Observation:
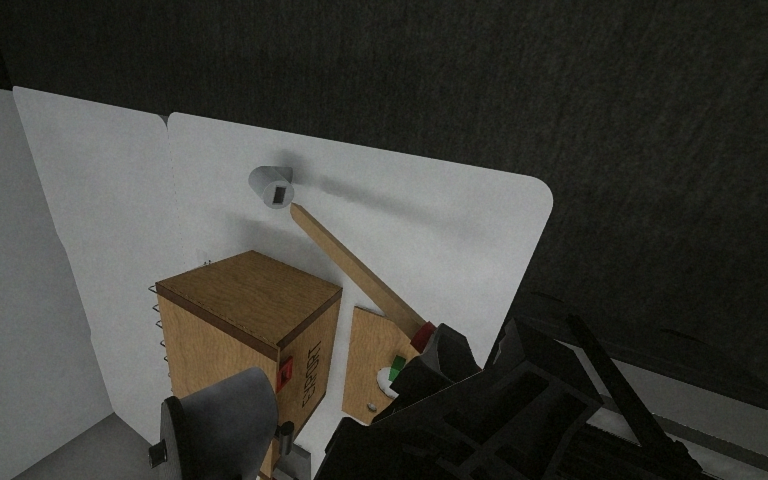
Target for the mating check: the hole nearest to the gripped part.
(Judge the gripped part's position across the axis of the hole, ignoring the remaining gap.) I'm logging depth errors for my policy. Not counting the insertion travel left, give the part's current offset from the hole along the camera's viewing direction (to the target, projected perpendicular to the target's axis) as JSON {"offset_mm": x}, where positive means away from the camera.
{"offset_mm": 6.9}
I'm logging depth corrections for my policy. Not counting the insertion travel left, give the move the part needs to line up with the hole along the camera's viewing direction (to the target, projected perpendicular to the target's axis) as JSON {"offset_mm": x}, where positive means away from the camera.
{"offset_mm": -6.9}
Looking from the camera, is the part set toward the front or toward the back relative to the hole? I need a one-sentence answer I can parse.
It is set toward the back.
